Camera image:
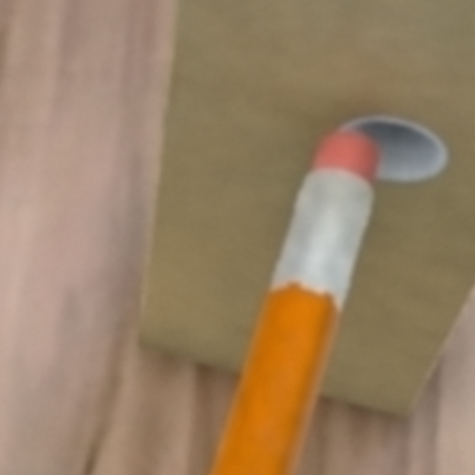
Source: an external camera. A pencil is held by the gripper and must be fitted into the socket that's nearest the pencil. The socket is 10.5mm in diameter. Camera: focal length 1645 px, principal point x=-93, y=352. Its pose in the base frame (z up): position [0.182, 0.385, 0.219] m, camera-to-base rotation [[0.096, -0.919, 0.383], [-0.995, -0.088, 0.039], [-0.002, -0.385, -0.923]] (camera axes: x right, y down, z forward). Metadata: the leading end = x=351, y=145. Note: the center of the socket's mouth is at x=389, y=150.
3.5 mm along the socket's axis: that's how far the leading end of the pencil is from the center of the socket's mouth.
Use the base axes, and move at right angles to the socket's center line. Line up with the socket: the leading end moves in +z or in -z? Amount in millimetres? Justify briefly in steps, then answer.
Move right ≈ 3.8 mm, along [-0.22, -0.97, 0.12]
Move away from the camera ≈ 5.0 mm, along [-0.03, -0.12, -0.99]
z: 3.8 × 0.12 + 5.0 × -0.99 = -4.5 mm
Final answer: -z, 4.5 mm

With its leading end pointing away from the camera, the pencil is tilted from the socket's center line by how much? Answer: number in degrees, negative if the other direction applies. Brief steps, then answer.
Leading end at x=351, y=145
30 mm back along its center line: x=275, y=399
If it were straight, that would be at x=283, y=406
The difference has a component of 4.6 px toward the camera
At about 4.2 px/mm, that's 4.6 / 4.2 = 1.1 mm
Its rear end leans asin(1.1 / 30) = 2° that way, so its leading end points away from the camera
Final answer: 2

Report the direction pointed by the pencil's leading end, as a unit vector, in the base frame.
[0.97, -0.26, -0.03]

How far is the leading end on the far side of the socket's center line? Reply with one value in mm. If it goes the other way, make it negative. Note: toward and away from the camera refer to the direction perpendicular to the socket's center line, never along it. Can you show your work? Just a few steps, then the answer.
Leading end at x=351, y=145, socket at x=389, y=150
Gap along the axis ≈ 3.5 mm
Pushed straight in, it lands at x=359, y=116
Its miss has a component of 26.5 px toward the camera
Scale that way ≈ 5.34 px/mm
Offset = 26.5 / 5.34 = 5.0 mm
Final answer: -5.0

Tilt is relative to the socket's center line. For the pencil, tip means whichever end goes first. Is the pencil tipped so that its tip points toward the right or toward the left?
Its tip points toward the right.

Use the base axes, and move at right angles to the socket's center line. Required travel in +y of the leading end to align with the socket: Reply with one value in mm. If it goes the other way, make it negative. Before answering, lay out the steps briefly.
Move right ≈ 3.8 mm, along [-0.22, -0.97, 0.12]
Move away from the camera ≈ 5.0 mm, along [-0.03, -0.12, -0.99]
y: 3.8 × -0.97 + 5.0 × -0.12 = -4.3 mm
Final answer: -4.3

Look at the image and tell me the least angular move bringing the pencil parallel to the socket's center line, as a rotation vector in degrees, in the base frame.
[0, -2, 2]

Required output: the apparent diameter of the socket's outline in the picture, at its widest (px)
103 px

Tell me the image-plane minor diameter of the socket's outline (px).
54 px

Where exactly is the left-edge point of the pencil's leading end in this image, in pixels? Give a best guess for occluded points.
x=321, y=138

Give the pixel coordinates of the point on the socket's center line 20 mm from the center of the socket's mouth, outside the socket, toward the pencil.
x=348, y=315
